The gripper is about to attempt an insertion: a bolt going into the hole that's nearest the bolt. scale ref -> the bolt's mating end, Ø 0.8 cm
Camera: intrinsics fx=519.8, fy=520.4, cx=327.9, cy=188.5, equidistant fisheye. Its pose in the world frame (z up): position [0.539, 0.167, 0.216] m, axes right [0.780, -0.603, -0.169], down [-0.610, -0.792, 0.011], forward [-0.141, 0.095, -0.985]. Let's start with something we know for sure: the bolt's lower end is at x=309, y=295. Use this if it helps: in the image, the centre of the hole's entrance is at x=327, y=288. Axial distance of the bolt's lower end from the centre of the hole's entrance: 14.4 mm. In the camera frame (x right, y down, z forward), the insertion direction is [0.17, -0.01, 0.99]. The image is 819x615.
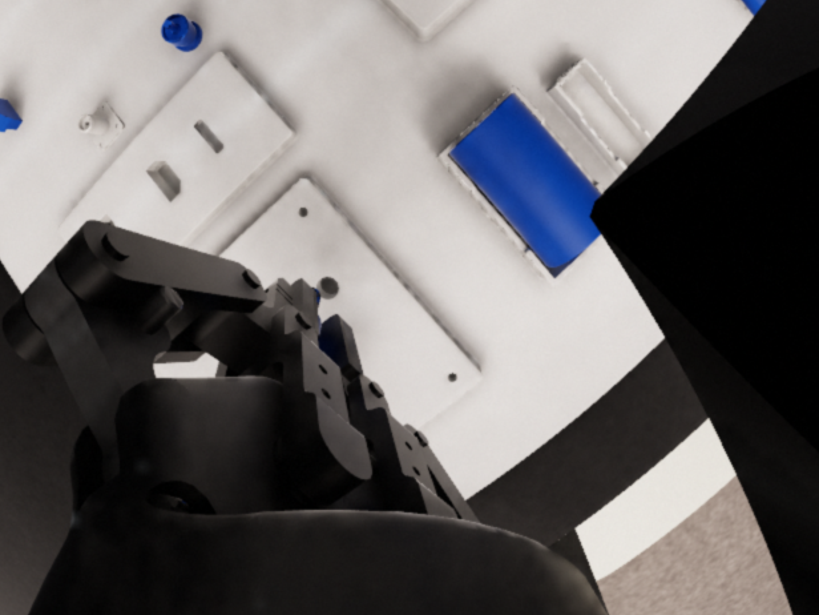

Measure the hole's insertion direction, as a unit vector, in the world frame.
[0.00, 0.00, -1.00]

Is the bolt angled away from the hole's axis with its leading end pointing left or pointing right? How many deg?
Unclear from this view: somewhere between 25° left and 34° right. A closer look or another angle would help.

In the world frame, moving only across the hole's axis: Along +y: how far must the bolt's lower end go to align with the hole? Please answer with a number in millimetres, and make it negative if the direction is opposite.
-2

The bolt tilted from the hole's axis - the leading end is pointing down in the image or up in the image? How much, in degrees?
Unclear from this view: somewhere between 36° up and 23° down. A closer look or another angle would help.

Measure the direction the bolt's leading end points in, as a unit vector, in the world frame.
[0.09, 0.25, -0.96]

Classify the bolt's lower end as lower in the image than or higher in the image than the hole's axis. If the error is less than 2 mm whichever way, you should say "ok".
ok

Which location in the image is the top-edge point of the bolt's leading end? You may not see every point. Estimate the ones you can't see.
x=309, y=285

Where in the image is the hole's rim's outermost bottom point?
x=327, y=299

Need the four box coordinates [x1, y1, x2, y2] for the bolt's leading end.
[299, 286, 320, 305]

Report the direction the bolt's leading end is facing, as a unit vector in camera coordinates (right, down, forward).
[0.08, -0.26, 0.96]

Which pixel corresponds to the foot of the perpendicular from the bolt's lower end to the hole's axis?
x=320, y=295

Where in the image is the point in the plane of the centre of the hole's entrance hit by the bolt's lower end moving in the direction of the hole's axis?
x=317, y=288

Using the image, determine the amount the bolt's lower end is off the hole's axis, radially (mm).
4
